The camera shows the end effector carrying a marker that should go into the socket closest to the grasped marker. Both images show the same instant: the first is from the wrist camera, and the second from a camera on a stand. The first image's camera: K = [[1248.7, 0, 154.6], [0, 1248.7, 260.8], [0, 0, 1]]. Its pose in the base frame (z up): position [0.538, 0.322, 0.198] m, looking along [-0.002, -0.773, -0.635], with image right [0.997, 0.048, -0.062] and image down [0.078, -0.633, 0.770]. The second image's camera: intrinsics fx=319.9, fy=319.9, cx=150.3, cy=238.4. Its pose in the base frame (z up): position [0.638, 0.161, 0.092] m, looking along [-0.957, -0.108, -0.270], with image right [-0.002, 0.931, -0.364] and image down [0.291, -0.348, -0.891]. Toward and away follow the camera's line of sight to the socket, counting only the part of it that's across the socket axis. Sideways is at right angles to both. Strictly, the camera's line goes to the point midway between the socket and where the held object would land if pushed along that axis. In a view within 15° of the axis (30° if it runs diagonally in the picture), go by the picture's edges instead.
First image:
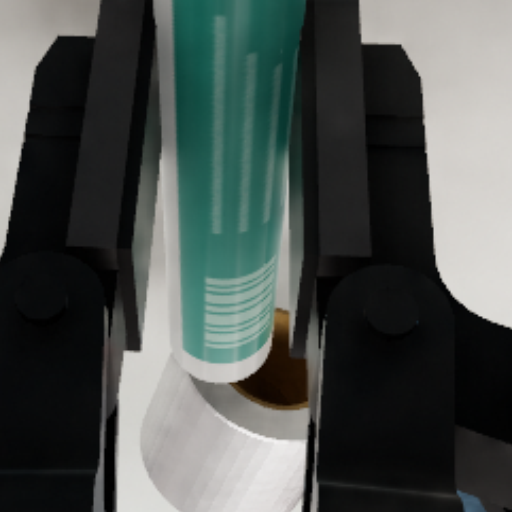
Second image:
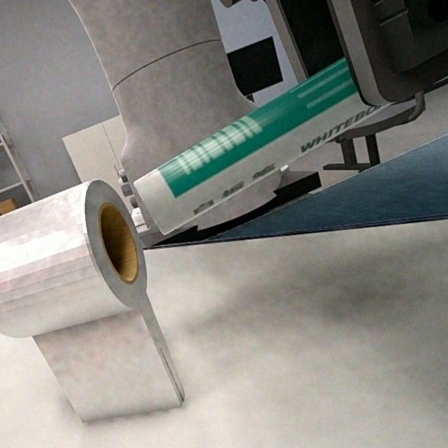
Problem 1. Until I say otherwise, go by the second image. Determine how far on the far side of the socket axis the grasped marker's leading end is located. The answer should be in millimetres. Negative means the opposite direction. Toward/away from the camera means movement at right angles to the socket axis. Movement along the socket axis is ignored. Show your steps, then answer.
The second image: leading end at (148, 209), socket at (120, 242)
The first image: leading end at (220, 338), socket at (275, 356)
Let g be the gap along the axis, d the offset away from the second image's camera, and s the offset downward in the second image
s ≈ -6.0 mm
In the second image it looks 10.3 mm out along the axis: 0.93 g + 0.36 d + 0.01 s = 10.3
In the first image it looks -9.4 mm across the axis (right is positive): -0.99 d - 0.16 s = -9.4
Solving: g = 7.1 mm, d = 10.5 mm
Answer: 10.5

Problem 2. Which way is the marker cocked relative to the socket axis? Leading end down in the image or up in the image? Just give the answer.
Down

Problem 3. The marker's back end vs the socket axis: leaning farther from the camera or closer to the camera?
Farther

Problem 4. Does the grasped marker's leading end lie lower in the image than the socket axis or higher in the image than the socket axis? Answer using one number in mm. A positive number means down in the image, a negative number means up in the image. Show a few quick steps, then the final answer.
Leading end at (148, 209), socket at (120, 242)
Gap along the axis ≈ 7.1 mm
Pushed straight in, it lands at (125, 217)
Its miss has a component of 22.3 px up in the image
Scale that way ≈ 3.72 px/mm
Offset = 22.3 / 3.72 = 6.0 mm
Answer: -6.0
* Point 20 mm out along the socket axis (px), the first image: (311, 288)
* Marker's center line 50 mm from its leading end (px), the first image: (225, 164)
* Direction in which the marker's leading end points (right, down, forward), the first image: [0.03, 0.51, 0.86]
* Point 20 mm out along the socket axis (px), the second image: (195, 218)
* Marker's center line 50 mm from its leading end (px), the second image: (310, 114)
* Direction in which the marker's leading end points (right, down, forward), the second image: [-0.86, 0.50, 0.08]
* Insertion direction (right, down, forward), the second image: [-0.92, 0.29, 0.27]
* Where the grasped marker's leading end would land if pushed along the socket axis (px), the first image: (209, 361)
